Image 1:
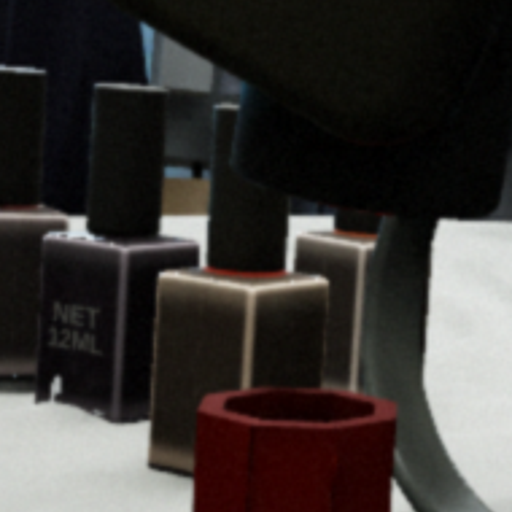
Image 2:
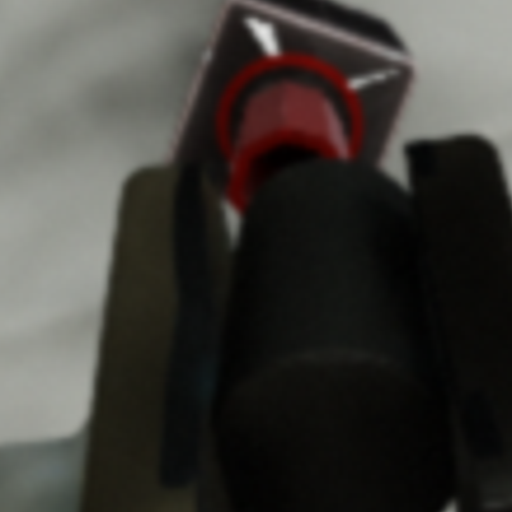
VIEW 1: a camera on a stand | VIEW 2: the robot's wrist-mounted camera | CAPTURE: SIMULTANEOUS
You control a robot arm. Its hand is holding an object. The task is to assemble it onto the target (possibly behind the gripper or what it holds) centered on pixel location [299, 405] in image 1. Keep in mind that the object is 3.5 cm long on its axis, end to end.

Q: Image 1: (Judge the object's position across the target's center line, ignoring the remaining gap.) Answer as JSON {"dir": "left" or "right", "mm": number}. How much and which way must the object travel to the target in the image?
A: {"dir": "left", "mm": 3}

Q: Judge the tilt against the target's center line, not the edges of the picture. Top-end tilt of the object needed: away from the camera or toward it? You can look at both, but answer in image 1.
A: The top end needs tilting 6° away from the camera.

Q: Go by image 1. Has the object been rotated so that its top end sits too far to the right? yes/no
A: yes

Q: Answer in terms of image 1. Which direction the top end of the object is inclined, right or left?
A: It is inclined to the right.

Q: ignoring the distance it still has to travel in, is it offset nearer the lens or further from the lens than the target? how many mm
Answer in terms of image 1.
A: further from the lens, 2 mm
